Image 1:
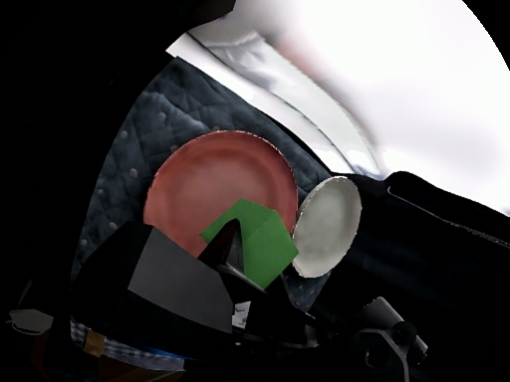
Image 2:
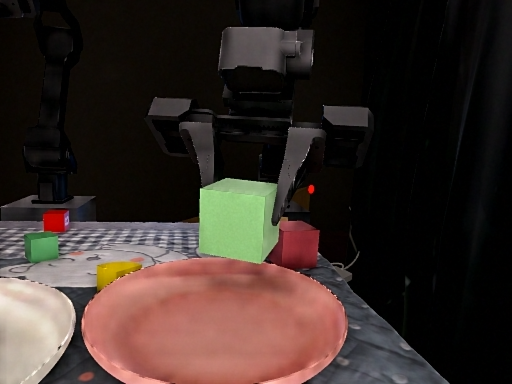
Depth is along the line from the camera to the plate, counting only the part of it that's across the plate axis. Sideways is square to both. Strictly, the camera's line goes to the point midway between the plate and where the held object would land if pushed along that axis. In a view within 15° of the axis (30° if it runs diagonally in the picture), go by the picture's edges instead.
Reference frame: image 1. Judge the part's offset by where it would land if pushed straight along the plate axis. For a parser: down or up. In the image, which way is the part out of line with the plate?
down
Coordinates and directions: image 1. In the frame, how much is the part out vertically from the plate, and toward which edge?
10.3 mm, toward the bottom edge
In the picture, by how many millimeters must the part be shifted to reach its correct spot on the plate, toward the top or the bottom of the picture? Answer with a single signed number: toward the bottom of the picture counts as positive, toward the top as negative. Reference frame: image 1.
-10.3 mm
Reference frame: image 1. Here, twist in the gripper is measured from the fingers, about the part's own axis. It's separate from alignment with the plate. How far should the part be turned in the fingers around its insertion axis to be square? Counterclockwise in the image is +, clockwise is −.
9°
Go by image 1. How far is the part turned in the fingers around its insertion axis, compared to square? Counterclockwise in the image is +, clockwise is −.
-9°
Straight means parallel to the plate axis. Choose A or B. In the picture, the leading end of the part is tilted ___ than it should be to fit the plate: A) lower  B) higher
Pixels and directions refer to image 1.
A
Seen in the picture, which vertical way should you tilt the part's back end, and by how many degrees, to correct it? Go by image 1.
Down, 4°
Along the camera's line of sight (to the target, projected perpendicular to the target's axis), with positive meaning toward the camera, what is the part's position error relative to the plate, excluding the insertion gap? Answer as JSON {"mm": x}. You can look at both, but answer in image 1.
{"mm": 12.7}
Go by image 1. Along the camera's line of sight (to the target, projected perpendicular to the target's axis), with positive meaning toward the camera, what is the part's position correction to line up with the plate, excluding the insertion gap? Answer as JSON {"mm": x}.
{"mm": -12.7}
